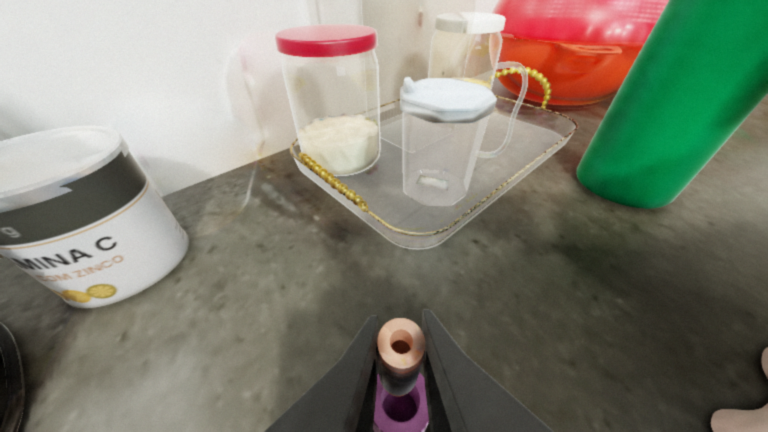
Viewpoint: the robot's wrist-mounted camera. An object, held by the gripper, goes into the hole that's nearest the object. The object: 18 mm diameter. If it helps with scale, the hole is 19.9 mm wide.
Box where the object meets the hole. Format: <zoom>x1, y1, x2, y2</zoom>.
<zoom>340, 252, 520, 432</zoom>
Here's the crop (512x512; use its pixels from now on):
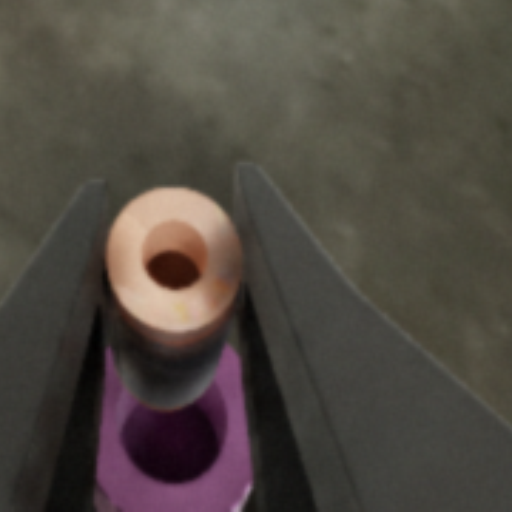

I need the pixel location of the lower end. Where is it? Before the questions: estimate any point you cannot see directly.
[164, 356]

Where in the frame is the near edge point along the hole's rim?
[166, 483]

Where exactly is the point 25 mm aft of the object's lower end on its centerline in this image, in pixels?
[167, 321]

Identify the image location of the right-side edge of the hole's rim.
[227, 424]

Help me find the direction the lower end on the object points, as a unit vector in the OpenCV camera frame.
[0.02, 0.66, 0.75]

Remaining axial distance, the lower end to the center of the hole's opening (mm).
Hard to tell from nearly end-on: probably 0 to 17 mm. A side view would help.

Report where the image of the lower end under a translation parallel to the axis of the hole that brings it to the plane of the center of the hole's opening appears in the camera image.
[162, 377]

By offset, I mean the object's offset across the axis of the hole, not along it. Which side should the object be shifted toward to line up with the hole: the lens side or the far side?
the lens side

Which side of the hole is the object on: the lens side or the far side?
the far side

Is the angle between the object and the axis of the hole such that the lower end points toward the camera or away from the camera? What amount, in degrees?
7° away

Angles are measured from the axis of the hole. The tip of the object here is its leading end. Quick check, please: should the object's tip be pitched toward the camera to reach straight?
Yes

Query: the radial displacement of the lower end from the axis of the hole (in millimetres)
6
